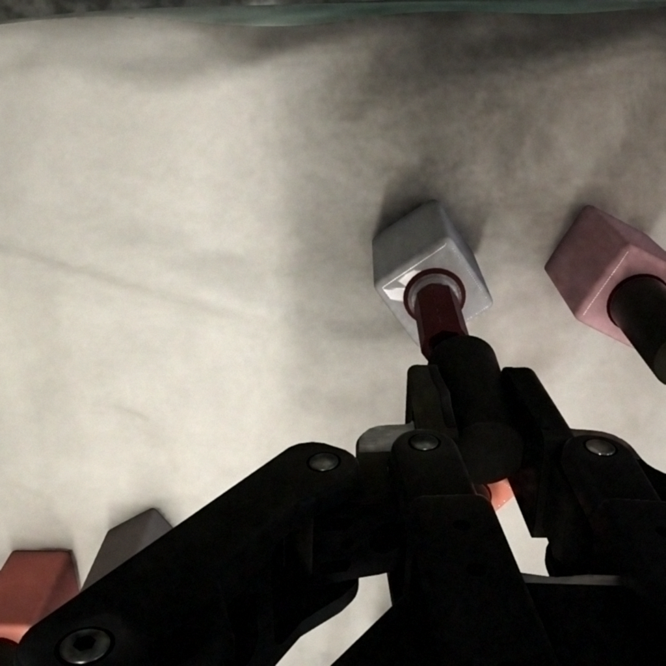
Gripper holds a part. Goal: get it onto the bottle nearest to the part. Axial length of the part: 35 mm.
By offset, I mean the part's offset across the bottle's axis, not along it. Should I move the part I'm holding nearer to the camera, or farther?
I should move it nearer.
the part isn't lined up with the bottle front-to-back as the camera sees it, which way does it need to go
forward, toward the camera
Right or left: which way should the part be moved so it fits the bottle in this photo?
left
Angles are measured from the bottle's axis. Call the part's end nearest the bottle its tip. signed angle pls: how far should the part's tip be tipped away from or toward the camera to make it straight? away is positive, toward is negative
+4°
